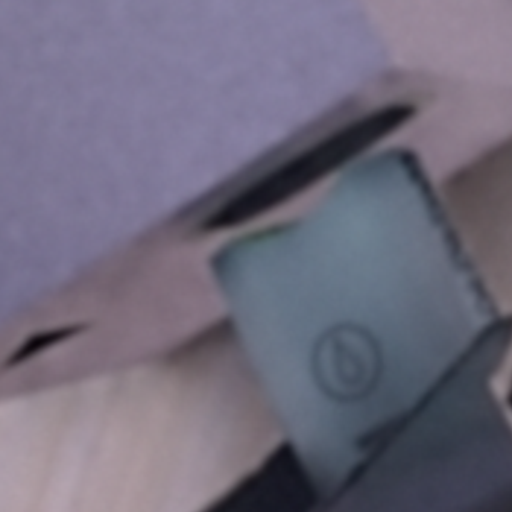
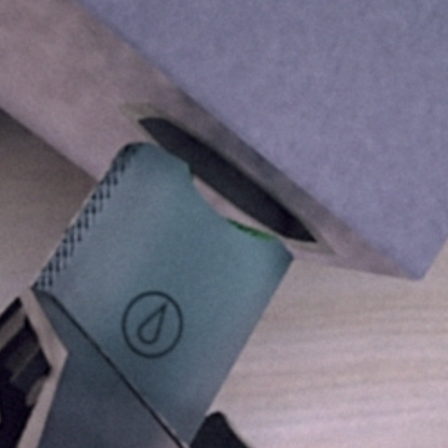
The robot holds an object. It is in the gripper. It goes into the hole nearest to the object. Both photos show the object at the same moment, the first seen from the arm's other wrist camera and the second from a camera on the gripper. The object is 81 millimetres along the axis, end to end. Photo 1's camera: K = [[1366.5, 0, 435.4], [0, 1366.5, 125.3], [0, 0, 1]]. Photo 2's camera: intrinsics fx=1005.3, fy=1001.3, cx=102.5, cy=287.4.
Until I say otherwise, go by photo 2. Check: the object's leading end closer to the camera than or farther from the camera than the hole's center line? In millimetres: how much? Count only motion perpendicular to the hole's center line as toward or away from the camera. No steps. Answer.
1.6 mm closer
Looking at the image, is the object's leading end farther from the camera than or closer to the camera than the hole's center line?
closer
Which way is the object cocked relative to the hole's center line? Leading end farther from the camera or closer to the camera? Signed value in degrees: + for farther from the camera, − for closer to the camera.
5
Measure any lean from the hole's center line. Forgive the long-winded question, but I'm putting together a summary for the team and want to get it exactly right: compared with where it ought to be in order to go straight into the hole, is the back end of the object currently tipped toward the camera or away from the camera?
Toward
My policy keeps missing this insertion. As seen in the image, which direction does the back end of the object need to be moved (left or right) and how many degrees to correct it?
Left, 2 degrees
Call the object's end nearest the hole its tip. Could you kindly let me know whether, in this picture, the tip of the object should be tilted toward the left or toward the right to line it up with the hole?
The tip should be tilted toward the right.
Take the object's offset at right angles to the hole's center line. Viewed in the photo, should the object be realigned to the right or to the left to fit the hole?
Right
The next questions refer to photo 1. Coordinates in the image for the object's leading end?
[312, 207]
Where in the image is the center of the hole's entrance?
[309, 169]
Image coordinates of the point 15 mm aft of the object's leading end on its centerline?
[374, 336]
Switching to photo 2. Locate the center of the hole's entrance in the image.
[227, 182]
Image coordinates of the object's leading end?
[208, 203]
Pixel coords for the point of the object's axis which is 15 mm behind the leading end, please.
[142, 310]
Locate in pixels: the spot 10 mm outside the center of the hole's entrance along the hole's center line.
[182, 251]
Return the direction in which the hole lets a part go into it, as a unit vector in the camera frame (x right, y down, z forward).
[0.55, -0.83, 0.09]
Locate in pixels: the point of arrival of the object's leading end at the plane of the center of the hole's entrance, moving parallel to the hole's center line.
[225, 176]
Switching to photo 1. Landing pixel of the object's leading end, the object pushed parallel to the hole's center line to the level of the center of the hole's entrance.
[295, 175]
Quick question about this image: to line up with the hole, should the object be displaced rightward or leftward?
It should be displaced rightward.
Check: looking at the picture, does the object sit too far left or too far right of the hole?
Too far left
